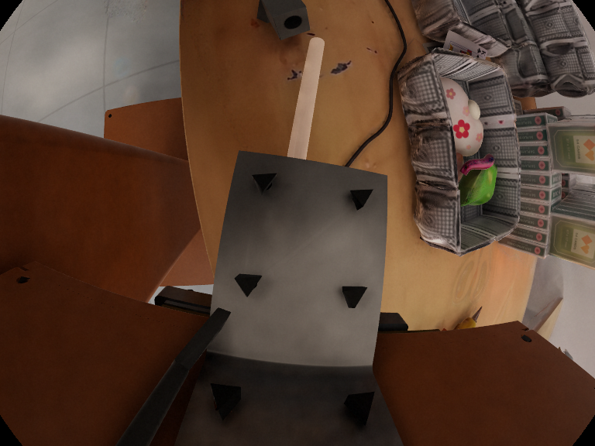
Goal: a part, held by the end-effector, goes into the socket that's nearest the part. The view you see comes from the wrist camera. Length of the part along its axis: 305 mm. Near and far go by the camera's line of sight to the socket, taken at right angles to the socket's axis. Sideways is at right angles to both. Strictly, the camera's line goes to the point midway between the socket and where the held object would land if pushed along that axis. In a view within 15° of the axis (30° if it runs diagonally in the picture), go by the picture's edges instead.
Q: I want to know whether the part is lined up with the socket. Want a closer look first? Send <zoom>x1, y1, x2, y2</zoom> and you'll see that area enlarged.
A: <zoom>280, 0, 380, 100</zoom>
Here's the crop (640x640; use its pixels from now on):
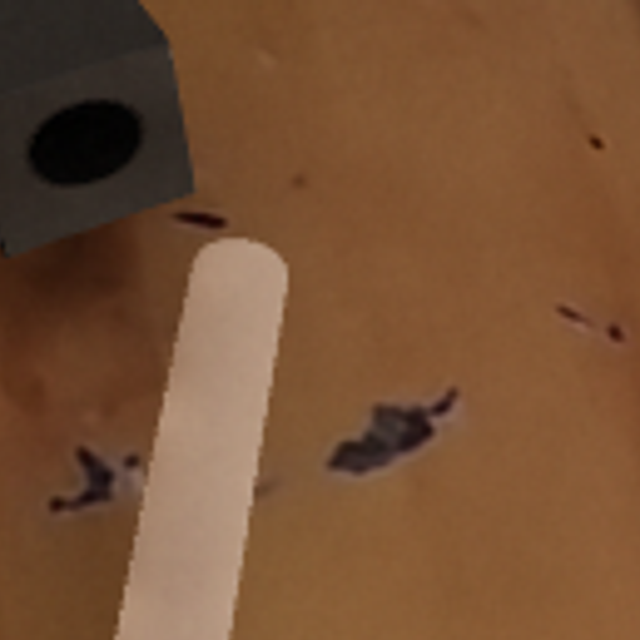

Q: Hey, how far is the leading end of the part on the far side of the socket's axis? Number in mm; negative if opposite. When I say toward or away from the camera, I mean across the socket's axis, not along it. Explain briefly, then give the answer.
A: Leading end at (240, 270), socket at (85, 143)
Gap along the axis ≈ 29.4 mm
Pushed straight in, it lands at (147, 132)
Its miss has a component of 19.6 px further from the camera
Scale that way ≈ 5.6 px/mm
Offset = 19.6 / 5.6 = 3.5 mm
So: 3.5

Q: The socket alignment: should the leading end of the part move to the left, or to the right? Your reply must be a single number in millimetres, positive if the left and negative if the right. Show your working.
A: Leading end at (240, 270), socket at (85, 143)
Gap along the axis ≈ 29.4 mm
Pushed straight in, it lands at (147, 132)
Its miss has a component of 57.3 px to the right
Scale that way ≈ 7.98 px/mm
Offset = 57.3 / 7.98 = 7.2 mm
So: 7.2

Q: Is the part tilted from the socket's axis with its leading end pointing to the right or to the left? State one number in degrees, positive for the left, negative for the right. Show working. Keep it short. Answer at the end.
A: Leading end at (240, 270)
50 mm back along its center line: (193, 601)
If it were straight, that would be at (430, 586)
The difference has a component of 212.0 px to the left
At about 9.86 px/mm, that's 212.0 / 9.86 = 21.5 mm
Its rear end leans asin(21.5 / 50) = 25° that way, so its leading end points to the right
So: -25

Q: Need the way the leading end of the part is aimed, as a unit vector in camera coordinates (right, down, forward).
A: [0.13, -0.99, 0.07]
